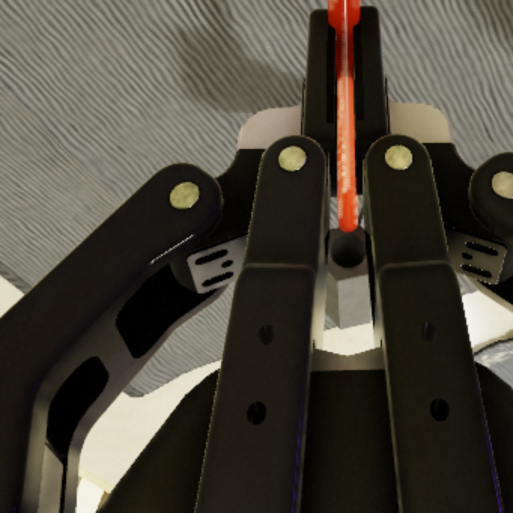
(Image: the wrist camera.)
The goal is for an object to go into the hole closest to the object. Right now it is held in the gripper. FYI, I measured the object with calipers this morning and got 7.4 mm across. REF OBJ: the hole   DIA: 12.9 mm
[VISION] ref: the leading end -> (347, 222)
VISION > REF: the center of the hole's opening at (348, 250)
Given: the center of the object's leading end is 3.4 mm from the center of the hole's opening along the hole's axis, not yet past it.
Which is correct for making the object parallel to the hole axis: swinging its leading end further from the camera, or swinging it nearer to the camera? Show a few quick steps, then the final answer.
If it were straight, the object would be seen about 35° from end-on
It's seen about 20° from end-on
Its back end leans 35 - 20 = 15° nearer to the camera, so its leading end points further from the camera
Final answer: nearer
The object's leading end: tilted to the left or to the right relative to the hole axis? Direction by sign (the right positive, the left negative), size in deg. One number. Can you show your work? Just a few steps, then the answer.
Leading end at (347, 222)
50 mm back along its center line: (346, 162)
If it were straight, that would be at (344, 127)
The difference has a component of 0.9 px to the right
At about 3.11 px/mm, that's 0.9 / 3.11 = 0.3 mm
Its back end leans asin(0.3 / 50) = 0° that way
Final answer: 0
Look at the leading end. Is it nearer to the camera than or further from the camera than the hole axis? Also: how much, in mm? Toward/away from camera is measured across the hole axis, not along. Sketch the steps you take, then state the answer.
Leading end at (347, 222), hole at (348, 250)
Gap along the axis ≈ 3.4 mm
Pushed straight in, it lands at (348, 227)
Its miss has a component of 23.2 px further from the camera
Scale that way ≈ 2.52 px/mm
Offset = 23.2 / 2.52 = 9.2 mm
Final answer: further, 9.2 mm
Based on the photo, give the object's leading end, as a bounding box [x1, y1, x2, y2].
[337, 212, 357, 232]
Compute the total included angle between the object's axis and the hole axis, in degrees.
15°
